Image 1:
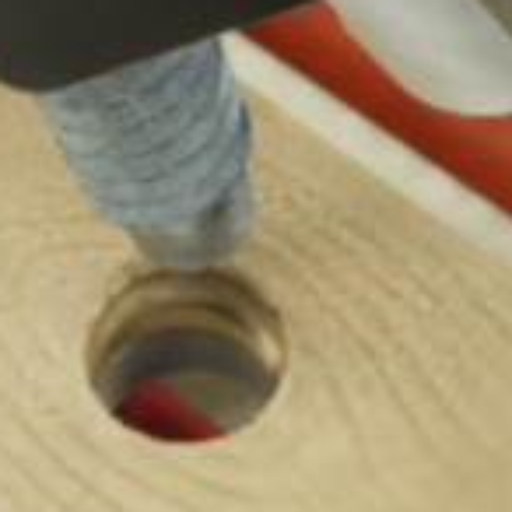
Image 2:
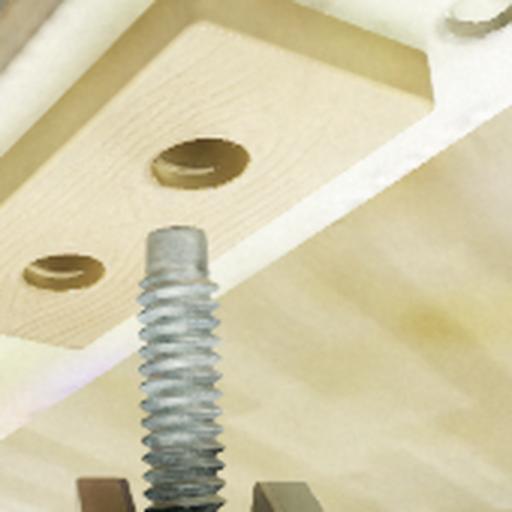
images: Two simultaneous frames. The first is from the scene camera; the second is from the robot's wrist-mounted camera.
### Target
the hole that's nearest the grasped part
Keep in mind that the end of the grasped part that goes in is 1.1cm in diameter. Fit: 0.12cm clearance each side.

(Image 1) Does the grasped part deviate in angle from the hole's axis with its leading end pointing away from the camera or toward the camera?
toward

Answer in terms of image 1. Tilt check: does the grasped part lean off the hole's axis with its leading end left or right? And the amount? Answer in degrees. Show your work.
Leading end at (195, 222)
10 mm back along its center line: (155, 132)
If it were straight, that would be at (196, 136)
The difference has a component of 41.1 px left
At about 16.39 px/mm, that's 41.1 / 16.39 = 2.5 mm
Its tail end leans asin(2.5 / 10) = 14° that way, so its leading end points right
Answer: right, 14 degrees

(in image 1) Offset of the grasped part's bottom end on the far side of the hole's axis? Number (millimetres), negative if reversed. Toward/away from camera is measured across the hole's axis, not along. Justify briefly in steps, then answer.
Image 1: leading end at (195, 222), hole at (185, 352)
Image 2: leading end at (175, 231), hole at (200, 166)
Let g be the gap along the axis, d the offset away from image 1's camera, and s the offset to the right in image 1
s ≈ 0.6 mm
In image 1 it looks 8.4 mm out along the axis: 0.47 g + 0.89 d = 8.4
In image 2 it looks 8.4 mm out along the axis: 0.86 g - 0.01 d - 0.52 s = 8.4
Solving: g = 10.2 mm, d = 4.1 mm
Answer: 4.1
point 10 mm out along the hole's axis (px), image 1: (185, 279)
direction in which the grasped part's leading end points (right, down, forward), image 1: [0.25, 0.41, 0.88]
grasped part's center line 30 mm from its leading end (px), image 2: (183, 448)
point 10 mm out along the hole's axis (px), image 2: (206, 229)
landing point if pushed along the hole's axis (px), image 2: (170, 167)
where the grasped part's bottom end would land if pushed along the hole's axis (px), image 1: (194, 298)
